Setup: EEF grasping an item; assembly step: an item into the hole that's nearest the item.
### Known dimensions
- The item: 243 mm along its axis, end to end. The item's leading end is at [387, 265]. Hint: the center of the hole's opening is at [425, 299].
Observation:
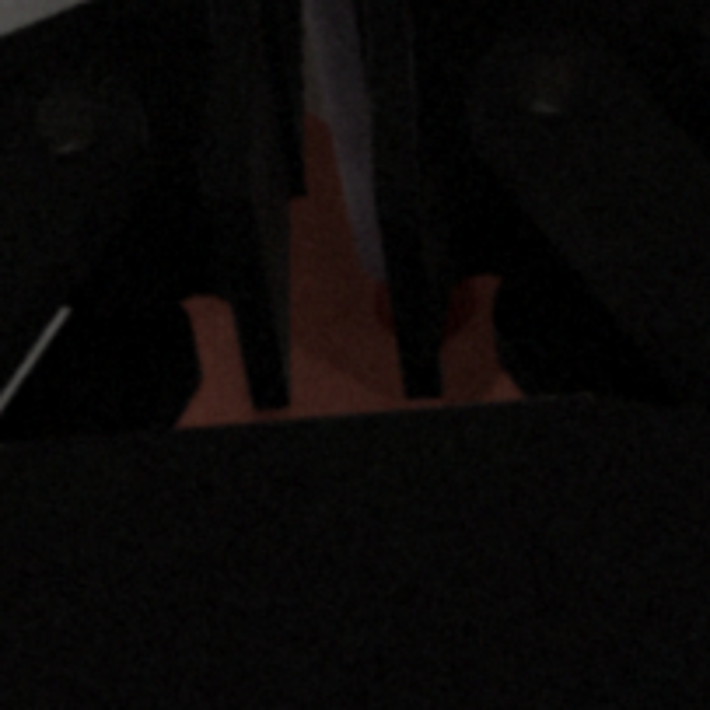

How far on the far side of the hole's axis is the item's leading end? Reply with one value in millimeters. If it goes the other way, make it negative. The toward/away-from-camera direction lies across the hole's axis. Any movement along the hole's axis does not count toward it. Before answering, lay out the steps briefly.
Leading end at [387, 265], hole at [425, 299]
Gap along the axis ≈ 1.5 mm
Pushed straight in, it lands at [389, 276]
Its miss has a component of 27.1 px away from the camera
Scale that way ≈ 13.96 px/mm
Offset = 27.1 / 13.96 = 1.9 mm
=> 1.9
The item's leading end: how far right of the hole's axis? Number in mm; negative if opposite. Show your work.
Leading end at [387, 265], hole at [425, 299]
Gap along the axis ≈ 1.5 mm
Pushed straight in, it lands at [389, 276]
Its miss has a component of 32.7 px left
Scale that way ≈ 15.61 px/mm
Offset = 32.7 / 15.61 = 2.1 mm
=> -2.1
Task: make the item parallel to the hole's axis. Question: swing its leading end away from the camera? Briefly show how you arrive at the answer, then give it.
Leading end at [387, 265]
20 mm back along its center line: [356, 82]
If it were straight, that would be at [362, 102]
The difference has a component of 20.3 px away from the camera
At about 14.67 px/mm, that's 20.3 / 14.67 = 1.4 mm
Its tail end leans asin(1.4 / 20) = 4° that way, so its leading end points towards the camera
=> Yes
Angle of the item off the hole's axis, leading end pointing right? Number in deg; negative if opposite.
1
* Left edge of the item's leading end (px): [359, 270]
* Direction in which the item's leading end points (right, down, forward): [0.09, 0.64, 0.76]
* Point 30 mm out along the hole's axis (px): [391, 45]
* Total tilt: 4 degrees
